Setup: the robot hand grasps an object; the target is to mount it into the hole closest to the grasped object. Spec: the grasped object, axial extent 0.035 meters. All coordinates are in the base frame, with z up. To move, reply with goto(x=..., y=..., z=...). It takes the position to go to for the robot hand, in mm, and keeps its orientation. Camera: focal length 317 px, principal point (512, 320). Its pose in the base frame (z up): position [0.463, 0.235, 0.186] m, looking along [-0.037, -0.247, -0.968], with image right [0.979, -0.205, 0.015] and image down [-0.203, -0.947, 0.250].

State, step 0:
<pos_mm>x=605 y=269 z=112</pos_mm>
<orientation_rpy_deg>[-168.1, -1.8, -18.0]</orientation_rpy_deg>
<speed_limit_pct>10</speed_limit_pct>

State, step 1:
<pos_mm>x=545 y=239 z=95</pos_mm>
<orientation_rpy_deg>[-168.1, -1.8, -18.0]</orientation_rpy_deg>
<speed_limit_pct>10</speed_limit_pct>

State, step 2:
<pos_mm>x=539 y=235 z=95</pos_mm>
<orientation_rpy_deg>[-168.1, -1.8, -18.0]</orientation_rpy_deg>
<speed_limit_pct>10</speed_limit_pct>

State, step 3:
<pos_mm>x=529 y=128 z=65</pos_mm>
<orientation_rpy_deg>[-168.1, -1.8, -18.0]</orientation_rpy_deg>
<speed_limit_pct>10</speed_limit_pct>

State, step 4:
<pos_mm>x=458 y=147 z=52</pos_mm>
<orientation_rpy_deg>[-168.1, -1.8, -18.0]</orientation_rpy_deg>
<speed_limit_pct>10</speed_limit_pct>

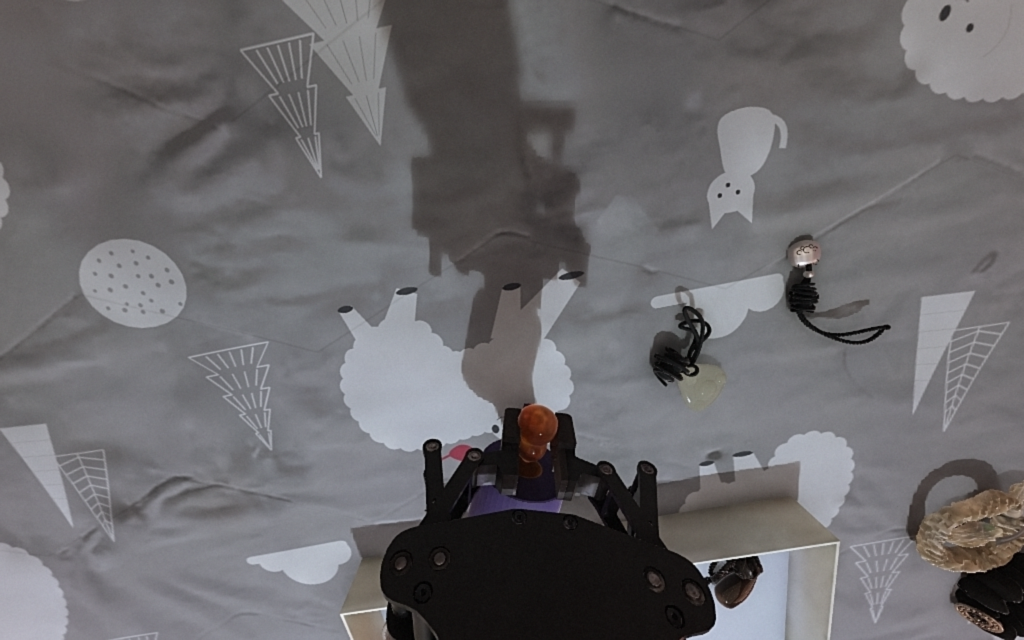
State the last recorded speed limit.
10%
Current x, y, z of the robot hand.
x=458 y=147 z=52
